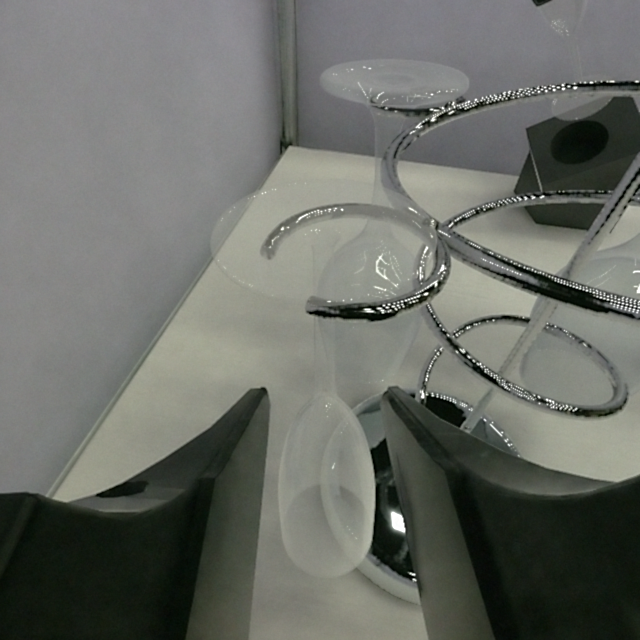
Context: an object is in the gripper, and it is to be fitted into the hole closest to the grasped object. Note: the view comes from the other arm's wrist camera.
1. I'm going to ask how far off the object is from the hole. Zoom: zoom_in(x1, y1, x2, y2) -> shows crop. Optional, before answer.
zoom_in(420, 0, 640, 220)
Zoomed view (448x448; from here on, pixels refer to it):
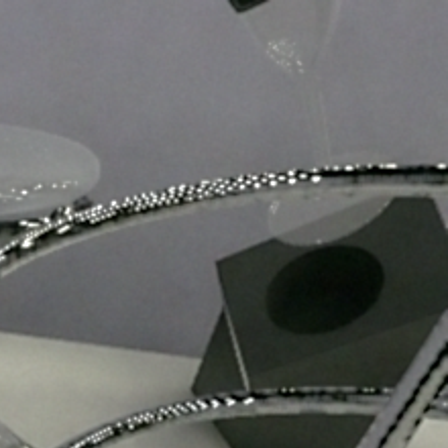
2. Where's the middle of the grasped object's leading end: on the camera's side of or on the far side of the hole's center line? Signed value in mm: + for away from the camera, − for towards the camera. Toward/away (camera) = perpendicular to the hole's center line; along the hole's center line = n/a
11.5
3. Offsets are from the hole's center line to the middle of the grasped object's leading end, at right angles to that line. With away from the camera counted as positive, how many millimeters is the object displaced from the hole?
11.5 mm
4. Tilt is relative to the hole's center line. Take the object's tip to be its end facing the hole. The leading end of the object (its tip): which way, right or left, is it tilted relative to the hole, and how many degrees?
Right, 6°
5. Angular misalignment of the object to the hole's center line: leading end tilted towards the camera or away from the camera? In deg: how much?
5 degrees towards
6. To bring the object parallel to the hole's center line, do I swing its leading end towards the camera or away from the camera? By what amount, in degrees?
5 degrees away
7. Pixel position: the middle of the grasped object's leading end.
(330, 199)
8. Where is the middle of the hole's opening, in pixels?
(322, 289)
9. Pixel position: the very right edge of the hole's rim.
(384, 275)
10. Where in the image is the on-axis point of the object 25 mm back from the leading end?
(323, 161)
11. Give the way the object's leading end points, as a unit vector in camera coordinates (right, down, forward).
[0.60, 0.38, 0.71]
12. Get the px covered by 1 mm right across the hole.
2.1
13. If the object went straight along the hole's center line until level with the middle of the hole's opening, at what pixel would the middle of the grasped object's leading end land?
(333, 270)
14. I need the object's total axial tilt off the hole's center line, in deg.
7
